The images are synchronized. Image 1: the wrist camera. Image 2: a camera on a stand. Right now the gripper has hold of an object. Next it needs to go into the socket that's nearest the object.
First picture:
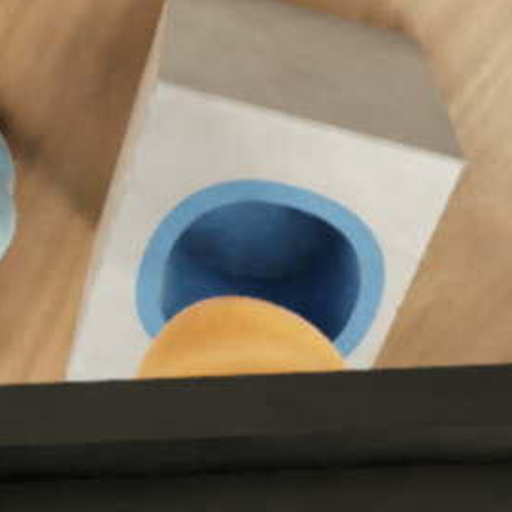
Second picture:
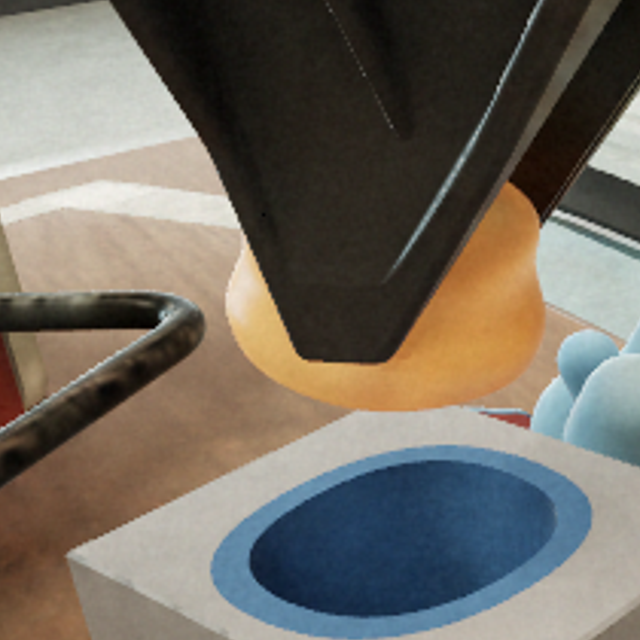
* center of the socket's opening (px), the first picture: [259, 287]
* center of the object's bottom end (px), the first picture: [239, 396]
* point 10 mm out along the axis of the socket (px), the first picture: [260, 324]
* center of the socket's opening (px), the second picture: [406, 532]
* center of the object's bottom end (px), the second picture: [390, 340]
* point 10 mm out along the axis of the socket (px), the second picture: [394, 468]
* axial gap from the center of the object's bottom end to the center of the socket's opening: 27 mm
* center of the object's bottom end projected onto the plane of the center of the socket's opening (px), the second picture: [422, 518]
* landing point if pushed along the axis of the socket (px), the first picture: [239, 286]
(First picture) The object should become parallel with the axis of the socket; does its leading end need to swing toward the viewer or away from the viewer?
toward
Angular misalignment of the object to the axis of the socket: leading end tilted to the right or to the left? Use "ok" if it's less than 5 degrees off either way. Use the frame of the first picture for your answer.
ok
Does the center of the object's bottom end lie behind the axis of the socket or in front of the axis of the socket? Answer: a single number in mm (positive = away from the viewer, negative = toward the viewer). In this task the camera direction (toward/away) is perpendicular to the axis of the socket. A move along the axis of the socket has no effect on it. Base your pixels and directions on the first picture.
0
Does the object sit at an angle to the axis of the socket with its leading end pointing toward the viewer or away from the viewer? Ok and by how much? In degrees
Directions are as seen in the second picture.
away, 8 degrees
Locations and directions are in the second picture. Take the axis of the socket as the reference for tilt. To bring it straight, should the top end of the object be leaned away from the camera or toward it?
Lean it 8 degrees away from the camera.
